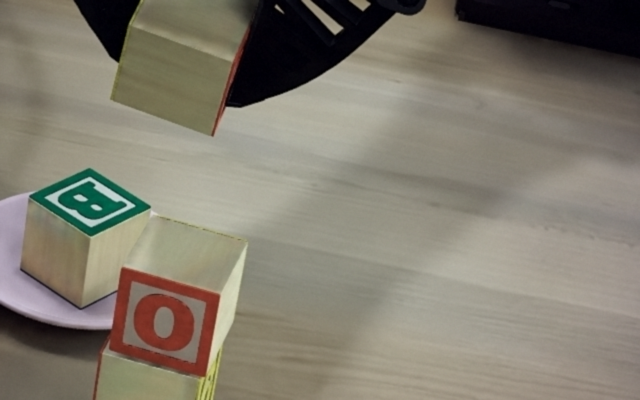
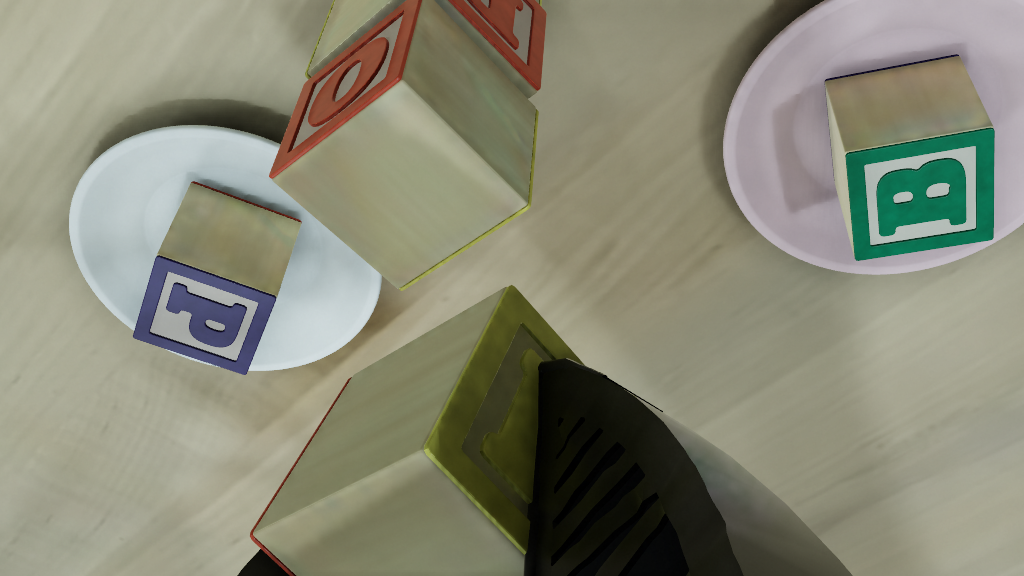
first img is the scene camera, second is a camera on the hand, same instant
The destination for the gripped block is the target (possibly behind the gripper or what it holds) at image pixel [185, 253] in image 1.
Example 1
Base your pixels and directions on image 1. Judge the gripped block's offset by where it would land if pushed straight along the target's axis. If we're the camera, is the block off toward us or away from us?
away from us

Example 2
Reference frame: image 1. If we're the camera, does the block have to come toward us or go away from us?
toward us

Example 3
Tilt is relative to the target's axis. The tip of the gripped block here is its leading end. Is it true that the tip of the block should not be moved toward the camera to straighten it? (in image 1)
No

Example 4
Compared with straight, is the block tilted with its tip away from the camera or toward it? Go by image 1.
It's tilted with its tip away from the camera.

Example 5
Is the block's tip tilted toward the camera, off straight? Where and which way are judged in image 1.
No.

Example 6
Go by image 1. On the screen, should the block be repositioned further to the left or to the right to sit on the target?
It should be repositioned further to the right.

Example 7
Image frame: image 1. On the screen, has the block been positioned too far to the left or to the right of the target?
It has been positioned too far to the left.

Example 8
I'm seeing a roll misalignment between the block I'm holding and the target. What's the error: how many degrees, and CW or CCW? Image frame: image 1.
2° CCW

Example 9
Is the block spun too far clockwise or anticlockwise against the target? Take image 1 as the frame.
anticlockwise

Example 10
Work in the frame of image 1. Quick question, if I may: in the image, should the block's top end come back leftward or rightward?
It should come back 5° leftward.

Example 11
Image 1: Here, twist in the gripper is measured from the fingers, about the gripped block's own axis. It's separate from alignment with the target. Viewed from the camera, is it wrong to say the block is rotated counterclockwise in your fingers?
No

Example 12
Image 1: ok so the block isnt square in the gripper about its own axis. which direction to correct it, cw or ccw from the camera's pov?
cw

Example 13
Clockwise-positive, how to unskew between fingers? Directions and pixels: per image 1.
+2°
